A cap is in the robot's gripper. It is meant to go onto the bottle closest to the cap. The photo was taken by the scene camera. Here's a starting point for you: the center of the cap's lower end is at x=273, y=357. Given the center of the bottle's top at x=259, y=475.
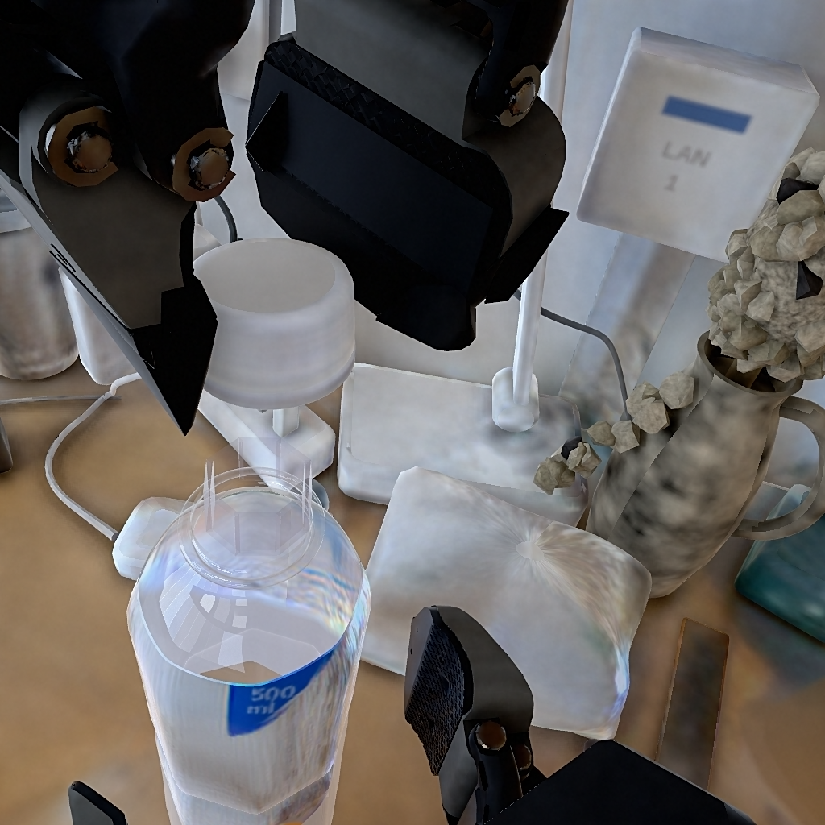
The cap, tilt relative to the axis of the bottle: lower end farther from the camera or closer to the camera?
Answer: Closer
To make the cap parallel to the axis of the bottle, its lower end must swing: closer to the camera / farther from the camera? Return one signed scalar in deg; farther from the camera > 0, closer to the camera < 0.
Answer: 3
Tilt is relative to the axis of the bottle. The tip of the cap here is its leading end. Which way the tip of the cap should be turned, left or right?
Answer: It should be turned to the left.
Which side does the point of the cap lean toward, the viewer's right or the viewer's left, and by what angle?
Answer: The viewer's right, 4°
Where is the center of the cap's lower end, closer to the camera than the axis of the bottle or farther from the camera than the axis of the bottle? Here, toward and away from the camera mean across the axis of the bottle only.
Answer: Closer
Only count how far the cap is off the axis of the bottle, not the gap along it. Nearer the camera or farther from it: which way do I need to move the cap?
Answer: Farther from it.
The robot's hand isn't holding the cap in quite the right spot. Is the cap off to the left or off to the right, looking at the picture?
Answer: It's off to the right.
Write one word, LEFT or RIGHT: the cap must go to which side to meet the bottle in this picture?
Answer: LEFT
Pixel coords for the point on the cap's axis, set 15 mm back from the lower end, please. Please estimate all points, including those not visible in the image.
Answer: x=268, y=287
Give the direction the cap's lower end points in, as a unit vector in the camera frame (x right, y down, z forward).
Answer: [-0.07, 0.75, 0.66]
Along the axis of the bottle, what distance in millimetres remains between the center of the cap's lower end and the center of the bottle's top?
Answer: 35 mm
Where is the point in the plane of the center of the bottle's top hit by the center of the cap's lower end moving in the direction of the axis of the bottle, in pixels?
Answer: x=271, y=481
